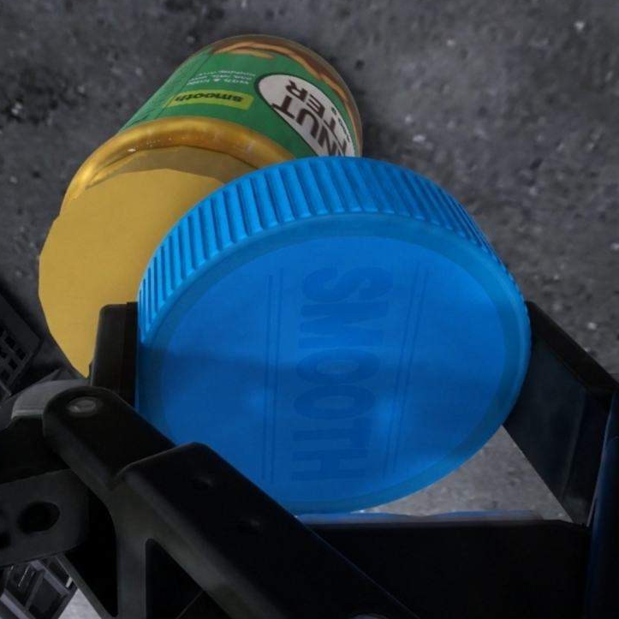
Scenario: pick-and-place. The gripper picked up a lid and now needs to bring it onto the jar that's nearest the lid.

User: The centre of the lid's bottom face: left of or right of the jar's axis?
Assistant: Right

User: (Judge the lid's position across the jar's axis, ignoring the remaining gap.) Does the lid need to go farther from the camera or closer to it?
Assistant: Farther from the camera, by 17 mm.

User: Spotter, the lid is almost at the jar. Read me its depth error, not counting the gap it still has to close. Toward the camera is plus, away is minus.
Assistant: +17 mm

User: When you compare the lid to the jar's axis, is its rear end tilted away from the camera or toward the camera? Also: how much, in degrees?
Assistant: 1° away

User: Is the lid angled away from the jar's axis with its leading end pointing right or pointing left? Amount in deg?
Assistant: 16° left

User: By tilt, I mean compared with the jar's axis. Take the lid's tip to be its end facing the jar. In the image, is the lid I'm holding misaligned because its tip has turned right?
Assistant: No

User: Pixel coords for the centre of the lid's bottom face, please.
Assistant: (313,319)

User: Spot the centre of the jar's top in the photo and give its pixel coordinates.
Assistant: (173,306)

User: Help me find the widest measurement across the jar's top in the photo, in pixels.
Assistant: 290

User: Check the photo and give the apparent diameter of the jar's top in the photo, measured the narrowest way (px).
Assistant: 242

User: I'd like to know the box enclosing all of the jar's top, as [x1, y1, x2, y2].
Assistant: [38, 169, 318, 421]

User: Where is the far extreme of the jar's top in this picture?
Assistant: (141,413)

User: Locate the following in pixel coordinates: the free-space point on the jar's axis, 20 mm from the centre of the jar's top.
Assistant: (150,353)

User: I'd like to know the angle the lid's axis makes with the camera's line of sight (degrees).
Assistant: 37

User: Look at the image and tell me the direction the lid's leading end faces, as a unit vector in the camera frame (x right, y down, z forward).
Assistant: [-0.03, -0.58, 0.81]

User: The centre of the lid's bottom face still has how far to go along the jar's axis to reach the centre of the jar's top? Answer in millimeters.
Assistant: 14 mm

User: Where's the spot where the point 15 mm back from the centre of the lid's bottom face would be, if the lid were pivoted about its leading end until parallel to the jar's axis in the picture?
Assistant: (304,360)

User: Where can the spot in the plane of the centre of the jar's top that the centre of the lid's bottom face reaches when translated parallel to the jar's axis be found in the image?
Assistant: (319,286)
